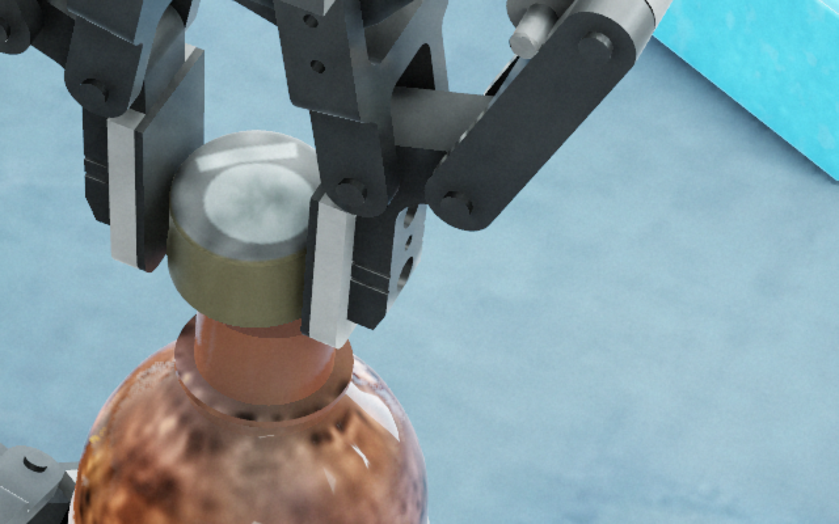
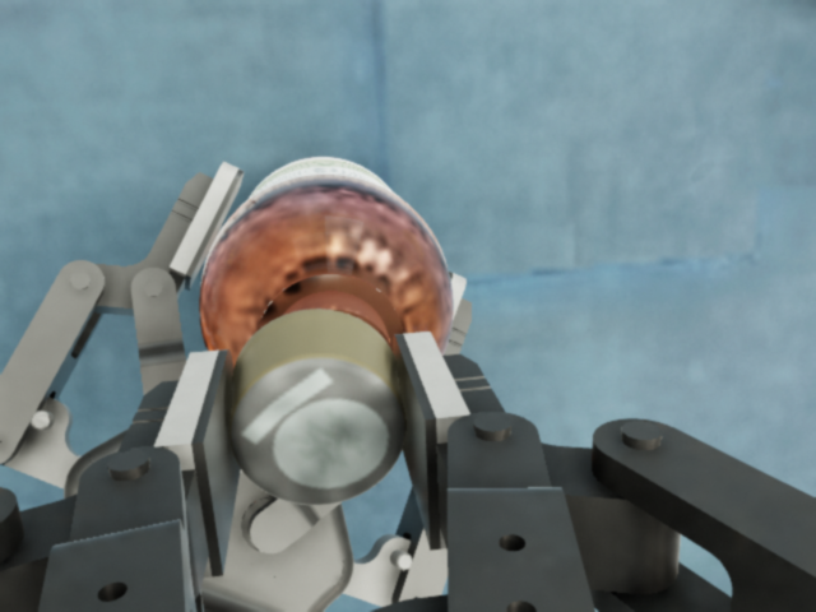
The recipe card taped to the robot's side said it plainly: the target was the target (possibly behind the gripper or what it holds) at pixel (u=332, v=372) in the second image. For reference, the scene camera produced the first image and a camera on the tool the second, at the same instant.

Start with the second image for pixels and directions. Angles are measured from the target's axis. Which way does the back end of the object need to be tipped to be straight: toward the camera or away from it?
The back end needs to be tipped toward the camera.
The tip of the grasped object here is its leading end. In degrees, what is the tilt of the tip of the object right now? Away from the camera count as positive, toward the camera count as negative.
-10°
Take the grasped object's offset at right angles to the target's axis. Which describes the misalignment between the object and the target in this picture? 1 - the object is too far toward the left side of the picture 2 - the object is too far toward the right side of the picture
1
